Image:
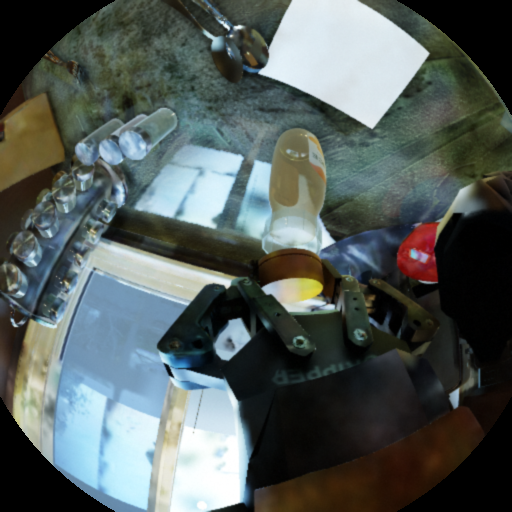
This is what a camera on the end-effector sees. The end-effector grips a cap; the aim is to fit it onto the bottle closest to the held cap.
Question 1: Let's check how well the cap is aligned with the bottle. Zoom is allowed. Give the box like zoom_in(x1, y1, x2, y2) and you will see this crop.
zoom_in(250, 220, 350, 320)
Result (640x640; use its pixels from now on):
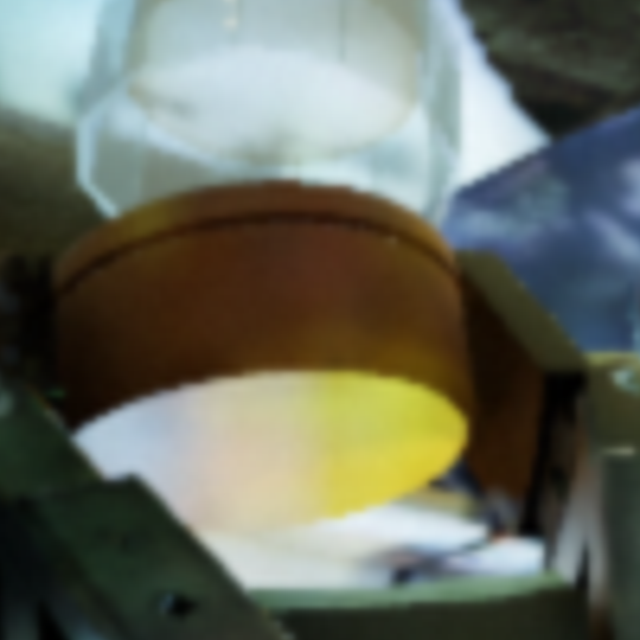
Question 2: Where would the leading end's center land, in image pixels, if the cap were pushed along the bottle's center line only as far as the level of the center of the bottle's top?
[253, 245]
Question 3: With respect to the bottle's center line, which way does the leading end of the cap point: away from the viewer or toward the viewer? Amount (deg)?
1° away
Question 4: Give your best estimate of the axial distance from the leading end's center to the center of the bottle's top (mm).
8
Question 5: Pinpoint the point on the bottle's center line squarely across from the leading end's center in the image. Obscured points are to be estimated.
[262, 229]
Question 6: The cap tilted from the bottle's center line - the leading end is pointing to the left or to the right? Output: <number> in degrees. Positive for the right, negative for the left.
-10
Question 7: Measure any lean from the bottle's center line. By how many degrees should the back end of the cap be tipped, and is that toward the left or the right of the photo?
10°, toward the left.
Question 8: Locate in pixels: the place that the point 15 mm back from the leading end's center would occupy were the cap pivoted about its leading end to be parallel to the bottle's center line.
[238, 400]
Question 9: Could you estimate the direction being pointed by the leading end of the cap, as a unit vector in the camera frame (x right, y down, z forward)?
[0.00, -0.83, 0.56]
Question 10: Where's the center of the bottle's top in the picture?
[266, 176]
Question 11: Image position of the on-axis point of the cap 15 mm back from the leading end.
[259, 399]
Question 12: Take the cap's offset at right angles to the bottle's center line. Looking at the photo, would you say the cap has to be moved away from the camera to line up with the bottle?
No
